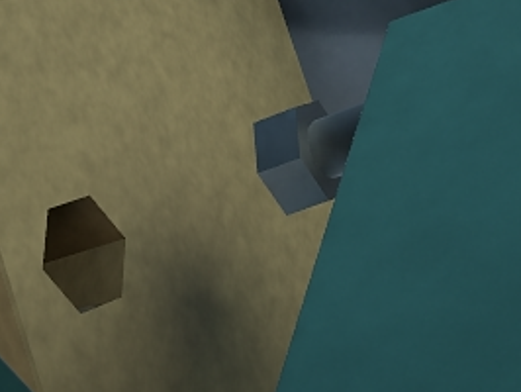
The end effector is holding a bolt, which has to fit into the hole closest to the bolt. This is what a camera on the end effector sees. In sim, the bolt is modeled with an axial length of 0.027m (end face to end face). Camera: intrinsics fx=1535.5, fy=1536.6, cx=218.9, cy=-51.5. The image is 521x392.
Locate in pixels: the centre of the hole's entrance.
(85, 253)
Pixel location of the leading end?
(281, 164)
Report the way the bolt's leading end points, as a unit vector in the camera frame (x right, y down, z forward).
[-0.82, 0.37, 0.44]
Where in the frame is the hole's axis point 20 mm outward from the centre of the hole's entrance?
(215, 213)
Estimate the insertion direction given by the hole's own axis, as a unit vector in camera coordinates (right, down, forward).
[-0.72, 0.33, 0.61]
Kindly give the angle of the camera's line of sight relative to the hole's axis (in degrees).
44 degrees
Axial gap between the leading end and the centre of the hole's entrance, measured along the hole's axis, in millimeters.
27.4 mm
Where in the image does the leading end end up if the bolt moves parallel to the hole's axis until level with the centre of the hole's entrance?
(99, 223)
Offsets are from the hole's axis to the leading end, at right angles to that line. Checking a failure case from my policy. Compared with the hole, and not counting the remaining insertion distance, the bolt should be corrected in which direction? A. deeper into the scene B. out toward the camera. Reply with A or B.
B
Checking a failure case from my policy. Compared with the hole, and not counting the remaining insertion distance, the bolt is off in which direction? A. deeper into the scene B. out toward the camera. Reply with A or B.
A
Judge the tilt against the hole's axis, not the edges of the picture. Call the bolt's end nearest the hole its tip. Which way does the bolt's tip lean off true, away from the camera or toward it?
Toward
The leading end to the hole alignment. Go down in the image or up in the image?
down
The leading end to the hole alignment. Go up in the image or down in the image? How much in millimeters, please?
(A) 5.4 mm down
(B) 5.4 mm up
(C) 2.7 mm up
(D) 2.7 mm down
D
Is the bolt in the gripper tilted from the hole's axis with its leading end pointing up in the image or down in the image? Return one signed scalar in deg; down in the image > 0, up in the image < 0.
2
